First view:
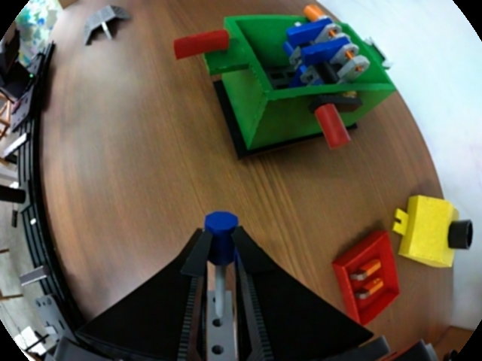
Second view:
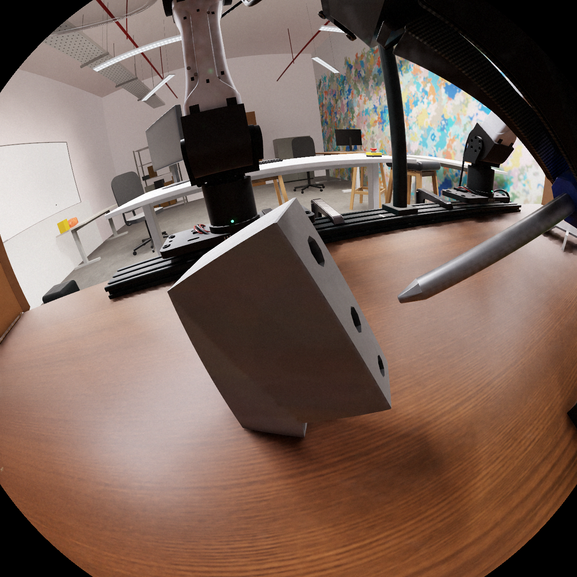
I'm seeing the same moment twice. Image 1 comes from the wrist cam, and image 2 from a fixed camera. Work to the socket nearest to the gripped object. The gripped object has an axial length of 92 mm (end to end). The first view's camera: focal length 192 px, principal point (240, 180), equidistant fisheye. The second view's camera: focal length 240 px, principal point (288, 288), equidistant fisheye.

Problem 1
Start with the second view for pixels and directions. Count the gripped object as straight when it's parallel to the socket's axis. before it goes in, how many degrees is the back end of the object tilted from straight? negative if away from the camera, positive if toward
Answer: +4°

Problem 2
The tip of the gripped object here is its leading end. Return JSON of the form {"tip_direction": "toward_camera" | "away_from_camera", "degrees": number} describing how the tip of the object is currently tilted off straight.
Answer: {"tip_direction": "away_from_camera", "degrees": 4}

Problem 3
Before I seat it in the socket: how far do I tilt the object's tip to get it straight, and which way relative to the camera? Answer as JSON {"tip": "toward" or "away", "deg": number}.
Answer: {"tip": "toward", "deg": 4}

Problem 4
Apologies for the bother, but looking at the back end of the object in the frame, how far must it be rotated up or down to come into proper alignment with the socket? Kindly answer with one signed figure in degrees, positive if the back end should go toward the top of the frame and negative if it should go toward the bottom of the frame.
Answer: -5°

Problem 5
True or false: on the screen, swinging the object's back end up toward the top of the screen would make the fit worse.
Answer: True

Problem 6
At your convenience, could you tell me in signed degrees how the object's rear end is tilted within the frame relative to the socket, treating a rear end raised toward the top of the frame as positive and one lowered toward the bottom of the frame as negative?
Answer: +5°

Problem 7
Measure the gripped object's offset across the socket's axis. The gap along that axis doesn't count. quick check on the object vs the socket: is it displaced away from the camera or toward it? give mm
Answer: toward the camera, 4.1 mm

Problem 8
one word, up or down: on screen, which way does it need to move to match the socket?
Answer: down

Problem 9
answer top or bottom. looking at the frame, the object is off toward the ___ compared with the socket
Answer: top

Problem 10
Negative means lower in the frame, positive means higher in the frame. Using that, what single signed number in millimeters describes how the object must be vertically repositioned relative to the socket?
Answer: -1.2 mm
